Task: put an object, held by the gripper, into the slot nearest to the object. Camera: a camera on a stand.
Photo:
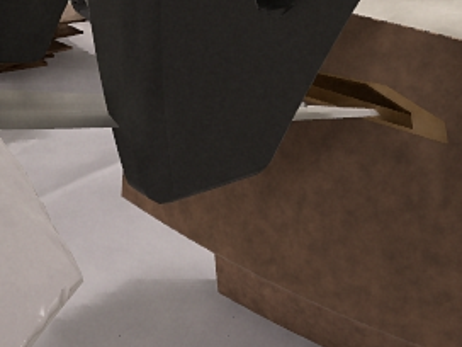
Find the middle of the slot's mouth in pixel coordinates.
(292, 76)

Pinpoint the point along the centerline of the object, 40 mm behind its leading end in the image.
(70, 103)

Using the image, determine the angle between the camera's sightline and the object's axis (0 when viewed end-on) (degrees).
35°

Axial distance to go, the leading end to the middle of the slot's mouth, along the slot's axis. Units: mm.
3 mm

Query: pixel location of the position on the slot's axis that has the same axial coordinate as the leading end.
(281, 76)

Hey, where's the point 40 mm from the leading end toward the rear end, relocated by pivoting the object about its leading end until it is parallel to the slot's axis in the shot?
(66, 105)

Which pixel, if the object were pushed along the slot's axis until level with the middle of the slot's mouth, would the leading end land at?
(286, 105)

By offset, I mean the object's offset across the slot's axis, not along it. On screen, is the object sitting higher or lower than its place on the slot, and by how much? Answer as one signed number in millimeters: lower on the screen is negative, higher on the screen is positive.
-5 mm

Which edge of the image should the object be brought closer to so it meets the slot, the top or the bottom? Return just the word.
top

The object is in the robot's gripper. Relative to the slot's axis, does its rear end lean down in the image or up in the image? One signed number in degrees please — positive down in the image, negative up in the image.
0

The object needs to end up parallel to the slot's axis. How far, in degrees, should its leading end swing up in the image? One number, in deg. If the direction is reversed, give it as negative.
0

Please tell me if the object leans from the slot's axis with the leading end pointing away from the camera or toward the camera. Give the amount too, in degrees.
away, 1°

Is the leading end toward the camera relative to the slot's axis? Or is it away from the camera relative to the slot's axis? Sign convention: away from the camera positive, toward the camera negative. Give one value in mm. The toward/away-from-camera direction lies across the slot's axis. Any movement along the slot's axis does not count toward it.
1

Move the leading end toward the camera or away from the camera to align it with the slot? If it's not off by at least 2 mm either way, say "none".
none
